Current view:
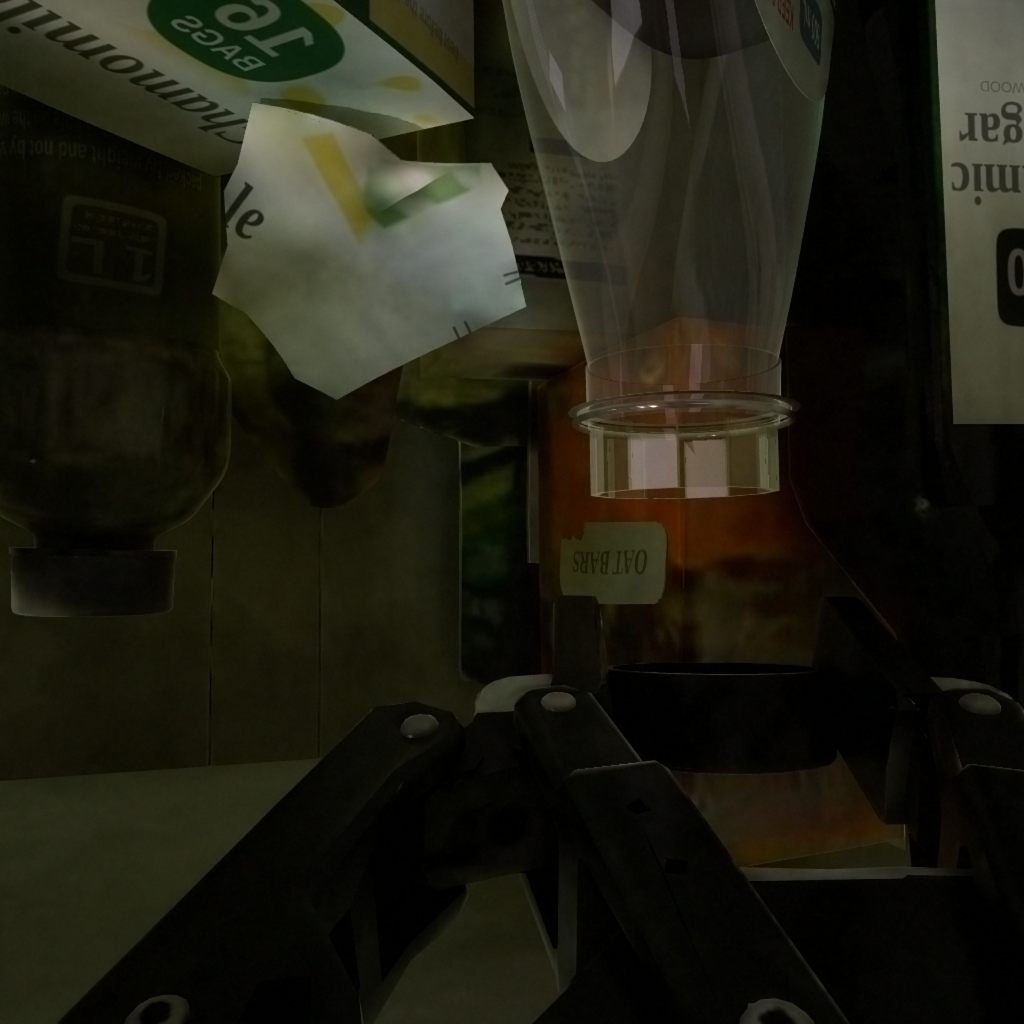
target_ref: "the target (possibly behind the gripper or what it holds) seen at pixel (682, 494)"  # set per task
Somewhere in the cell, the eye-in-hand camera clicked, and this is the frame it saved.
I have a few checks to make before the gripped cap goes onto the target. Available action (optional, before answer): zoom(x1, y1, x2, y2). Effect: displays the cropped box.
zoom(570, 470, 1020, 920)
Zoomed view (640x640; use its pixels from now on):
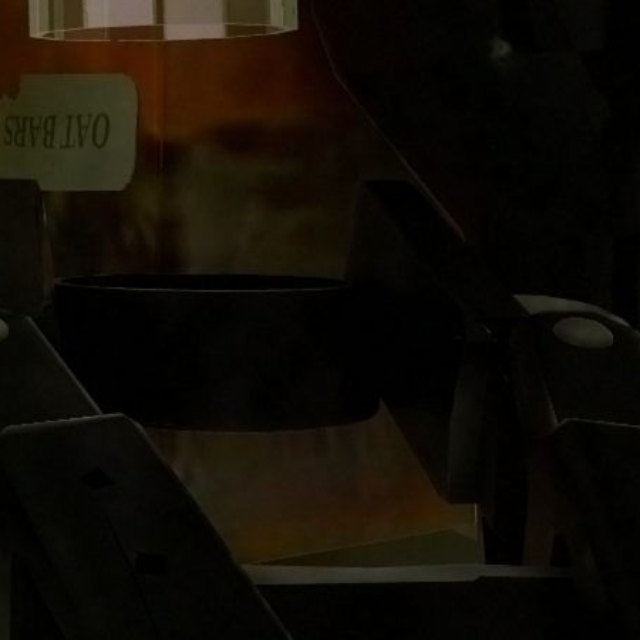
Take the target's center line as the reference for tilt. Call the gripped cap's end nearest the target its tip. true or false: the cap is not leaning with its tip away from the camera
false
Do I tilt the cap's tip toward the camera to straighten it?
Yes.
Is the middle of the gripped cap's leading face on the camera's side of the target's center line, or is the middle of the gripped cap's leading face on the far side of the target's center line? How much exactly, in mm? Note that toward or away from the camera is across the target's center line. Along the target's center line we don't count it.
Hard to tell from this view: somewhere between 7 mm to the camera's side and 4 mm to the far side. I'd look again from closer, or from another side.
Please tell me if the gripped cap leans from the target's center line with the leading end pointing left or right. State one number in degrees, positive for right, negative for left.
-2
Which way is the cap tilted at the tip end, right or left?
Left
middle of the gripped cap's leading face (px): (202, 278)
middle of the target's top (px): (160, 34)
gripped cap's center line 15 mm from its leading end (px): (207, 404)
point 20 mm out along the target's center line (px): (161, 192)
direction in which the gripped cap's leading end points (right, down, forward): [-0.02, -0.99, 0.11]
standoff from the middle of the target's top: 30 mm
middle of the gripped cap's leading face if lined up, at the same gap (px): (162, 274)
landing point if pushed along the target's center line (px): (199, 32)
